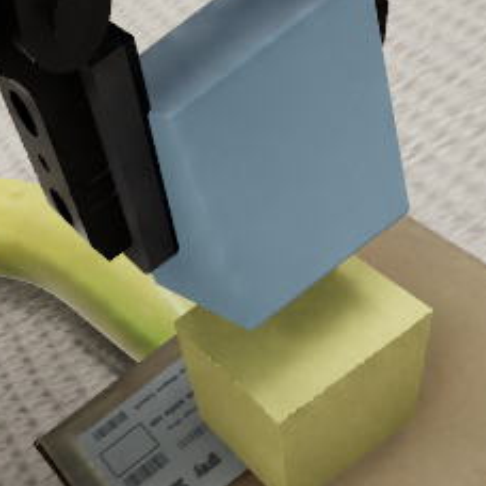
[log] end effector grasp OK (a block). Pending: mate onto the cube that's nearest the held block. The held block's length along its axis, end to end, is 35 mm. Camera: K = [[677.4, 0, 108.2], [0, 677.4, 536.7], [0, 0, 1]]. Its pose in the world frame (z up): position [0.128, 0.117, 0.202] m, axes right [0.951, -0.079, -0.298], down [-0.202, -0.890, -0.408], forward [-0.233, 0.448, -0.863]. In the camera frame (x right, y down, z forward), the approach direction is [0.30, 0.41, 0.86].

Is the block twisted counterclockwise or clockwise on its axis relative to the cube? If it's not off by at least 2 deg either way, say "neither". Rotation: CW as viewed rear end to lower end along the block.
neither

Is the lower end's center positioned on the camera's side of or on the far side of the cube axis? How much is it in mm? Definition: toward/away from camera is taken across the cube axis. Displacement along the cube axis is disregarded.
4.6 mm to the far side

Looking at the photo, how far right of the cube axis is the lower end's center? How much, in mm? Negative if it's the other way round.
-2.8

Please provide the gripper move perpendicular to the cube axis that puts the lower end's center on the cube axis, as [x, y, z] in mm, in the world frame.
[2.3, -4.9, 0.0]

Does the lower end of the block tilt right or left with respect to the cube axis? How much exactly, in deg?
11 deg right

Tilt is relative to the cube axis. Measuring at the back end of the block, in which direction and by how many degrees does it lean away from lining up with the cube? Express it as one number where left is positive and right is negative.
+11°

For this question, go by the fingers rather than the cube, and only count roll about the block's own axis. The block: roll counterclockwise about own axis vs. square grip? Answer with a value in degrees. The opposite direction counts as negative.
0

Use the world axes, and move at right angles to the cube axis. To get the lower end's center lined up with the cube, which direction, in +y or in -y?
-y

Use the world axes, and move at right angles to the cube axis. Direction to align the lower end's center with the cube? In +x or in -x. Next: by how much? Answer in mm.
2.3 mm +x

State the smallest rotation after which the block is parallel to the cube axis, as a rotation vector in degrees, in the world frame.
[16, 9, 0]

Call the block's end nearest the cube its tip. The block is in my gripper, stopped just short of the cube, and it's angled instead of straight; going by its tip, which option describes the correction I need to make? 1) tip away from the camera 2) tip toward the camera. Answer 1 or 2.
1

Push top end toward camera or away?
toward

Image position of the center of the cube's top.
(293, 315)

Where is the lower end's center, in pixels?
(271, 252)

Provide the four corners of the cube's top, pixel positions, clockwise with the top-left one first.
(170, 321), (306, 220), (435, 309), (278, 424)

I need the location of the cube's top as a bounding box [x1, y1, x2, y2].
[170, 220, 435, 424]

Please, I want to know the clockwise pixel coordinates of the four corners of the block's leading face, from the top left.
(155, 285), (287, 185), (413, 211), (251, 334)

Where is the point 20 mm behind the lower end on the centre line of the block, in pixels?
(235, 144)

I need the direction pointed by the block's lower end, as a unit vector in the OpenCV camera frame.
[0.45, 0.61, 0.66]

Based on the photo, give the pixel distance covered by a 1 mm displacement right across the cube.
5.4

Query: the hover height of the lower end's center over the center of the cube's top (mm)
12.5

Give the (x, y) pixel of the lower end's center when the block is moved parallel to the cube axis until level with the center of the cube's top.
(277, 300)

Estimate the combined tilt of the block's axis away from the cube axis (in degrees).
19
